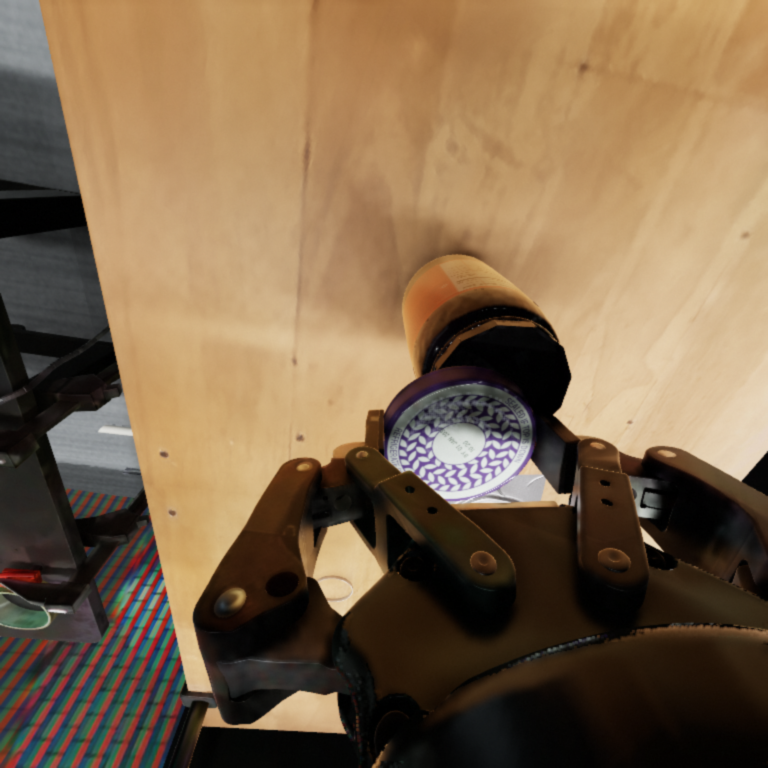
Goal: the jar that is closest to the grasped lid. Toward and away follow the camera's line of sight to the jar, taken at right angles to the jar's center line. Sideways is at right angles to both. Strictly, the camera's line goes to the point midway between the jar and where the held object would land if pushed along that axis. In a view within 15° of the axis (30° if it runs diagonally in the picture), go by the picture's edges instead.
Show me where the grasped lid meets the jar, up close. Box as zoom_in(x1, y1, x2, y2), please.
zoom_in(220, 180, 610, 570)
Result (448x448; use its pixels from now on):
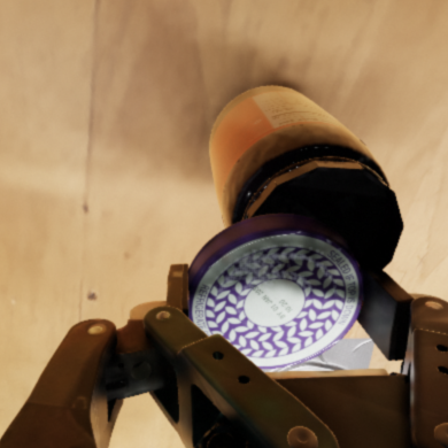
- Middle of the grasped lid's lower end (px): [269, 289]
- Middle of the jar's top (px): [322, 240]
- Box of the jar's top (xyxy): [245, 166, 403, 302]
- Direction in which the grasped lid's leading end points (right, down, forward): [-0.03, -0.49, 0.87]
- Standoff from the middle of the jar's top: 7.0 mm
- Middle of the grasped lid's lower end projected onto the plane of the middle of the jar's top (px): [266, 279]
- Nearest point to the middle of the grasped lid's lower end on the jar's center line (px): [328, 250]
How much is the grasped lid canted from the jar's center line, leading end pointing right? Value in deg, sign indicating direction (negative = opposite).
-1
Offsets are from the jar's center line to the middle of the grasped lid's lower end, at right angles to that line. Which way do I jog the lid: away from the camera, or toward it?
toward
